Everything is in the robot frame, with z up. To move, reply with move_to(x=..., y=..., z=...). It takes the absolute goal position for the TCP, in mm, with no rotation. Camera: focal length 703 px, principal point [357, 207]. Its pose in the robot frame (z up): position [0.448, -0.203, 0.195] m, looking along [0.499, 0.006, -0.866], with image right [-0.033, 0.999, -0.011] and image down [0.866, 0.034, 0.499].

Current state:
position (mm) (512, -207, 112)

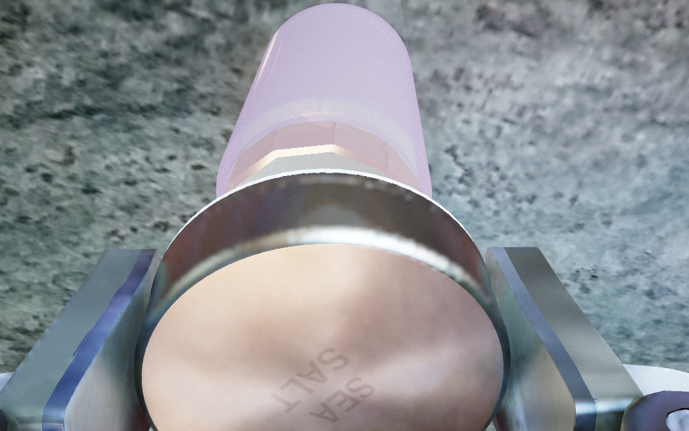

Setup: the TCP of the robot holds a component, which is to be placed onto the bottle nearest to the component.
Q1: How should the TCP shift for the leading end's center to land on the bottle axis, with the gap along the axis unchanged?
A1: move_to(x=521, y=-209, z=112)
